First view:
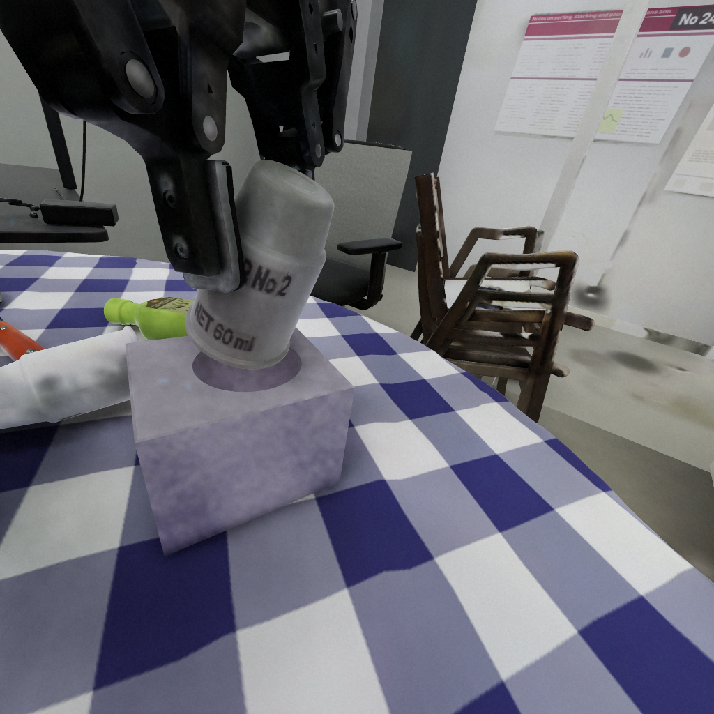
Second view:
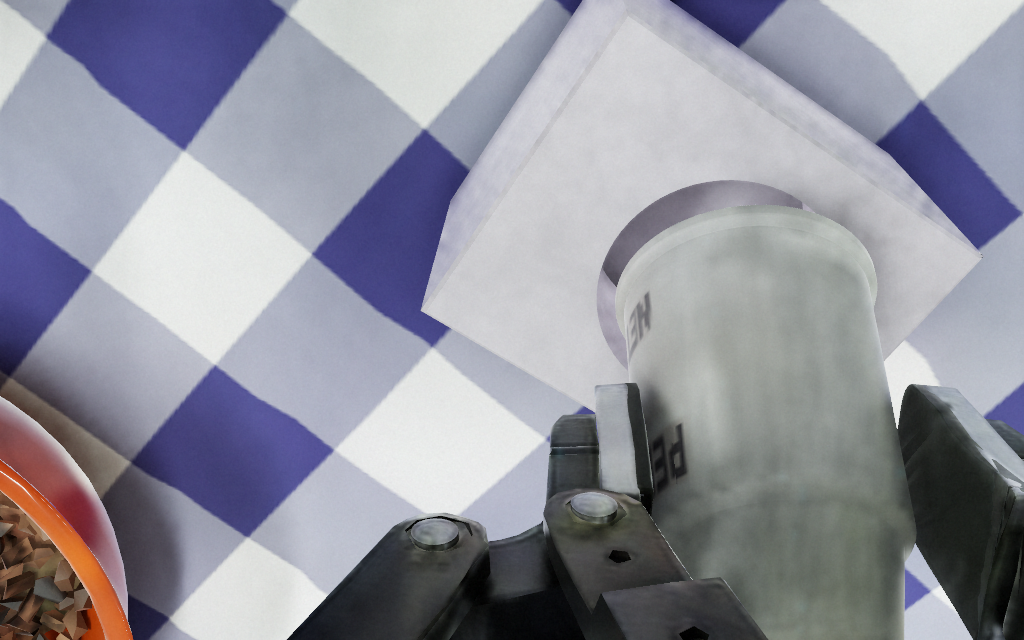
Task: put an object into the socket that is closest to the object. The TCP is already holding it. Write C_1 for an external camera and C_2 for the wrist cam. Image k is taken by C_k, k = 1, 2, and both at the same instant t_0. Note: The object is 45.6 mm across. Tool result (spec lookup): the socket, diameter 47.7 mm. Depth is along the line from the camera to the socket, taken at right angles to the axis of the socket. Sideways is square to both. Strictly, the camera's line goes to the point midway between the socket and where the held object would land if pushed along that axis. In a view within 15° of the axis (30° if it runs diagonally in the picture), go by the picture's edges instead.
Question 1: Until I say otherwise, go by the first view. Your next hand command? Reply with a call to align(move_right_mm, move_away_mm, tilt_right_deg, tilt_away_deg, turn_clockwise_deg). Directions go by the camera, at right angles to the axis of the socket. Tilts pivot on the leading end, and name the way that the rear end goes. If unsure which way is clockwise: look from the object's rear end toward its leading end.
align(3.5, -5.5, -17, 16, 0)
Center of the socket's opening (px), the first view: (249, 361)
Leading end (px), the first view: (240, 331)
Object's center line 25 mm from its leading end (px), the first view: (257, 288)
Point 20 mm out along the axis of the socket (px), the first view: (248, 321)
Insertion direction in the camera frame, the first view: [-0.14, 0.86, 0.49]
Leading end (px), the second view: (742, 296)
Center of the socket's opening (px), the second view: (719, 297)
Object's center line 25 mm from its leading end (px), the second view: (758, 410)
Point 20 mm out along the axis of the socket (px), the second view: (735, 346)
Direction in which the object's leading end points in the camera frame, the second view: [0.04, -0.76, 0.65]
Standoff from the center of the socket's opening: 13 mm
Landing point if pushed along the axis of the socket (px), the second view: (732, 267)
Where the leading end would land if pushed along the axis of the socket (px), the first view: (241, 355)
